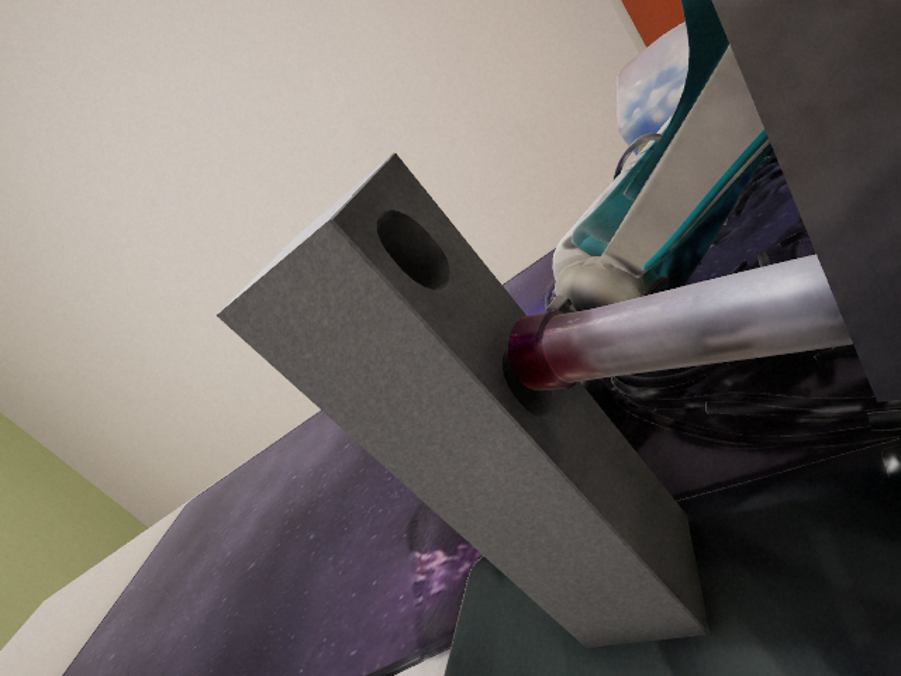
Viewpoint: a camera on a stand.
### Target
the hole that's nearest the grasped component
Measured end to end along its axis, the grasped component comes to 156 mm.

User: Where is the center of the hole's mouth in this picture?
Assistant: (528, 381)
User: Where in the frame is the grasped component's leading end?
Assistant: (531, 354)
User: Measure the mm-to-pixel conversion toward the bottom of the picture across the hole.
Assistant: 5.1
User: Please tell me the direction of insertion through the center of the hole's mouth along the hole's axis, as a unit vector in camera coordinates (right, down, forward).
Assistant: [-0.76, 0.42, 0.50]
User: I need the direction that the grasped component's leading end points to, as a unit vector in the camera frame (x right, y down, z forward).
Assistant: [-0.76, 0.17, 0.63]
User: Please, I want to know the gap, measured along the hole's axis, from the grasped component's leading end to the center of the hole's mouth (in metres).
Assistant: 0.0043
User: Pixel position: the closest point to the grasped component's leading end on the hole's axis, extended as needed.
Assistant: (547, 373)
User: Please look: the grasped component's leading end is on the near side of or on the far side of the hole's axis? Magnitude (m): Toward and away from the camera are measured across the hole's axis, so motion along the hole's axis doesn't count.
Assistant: 0.0029 m to the near side
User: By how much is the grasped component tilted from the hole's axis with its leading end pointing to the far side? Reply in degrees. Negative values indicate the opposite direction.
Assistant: 8
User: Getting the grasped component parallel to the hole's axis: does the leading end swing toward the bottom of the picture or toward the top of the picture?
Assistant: Down
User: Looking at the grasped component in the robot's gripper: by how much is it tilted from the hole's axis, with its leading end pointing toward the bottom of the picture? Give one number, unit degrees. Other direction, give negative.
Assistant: -14
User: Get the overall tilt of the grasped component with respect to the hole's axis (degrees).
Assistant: 16
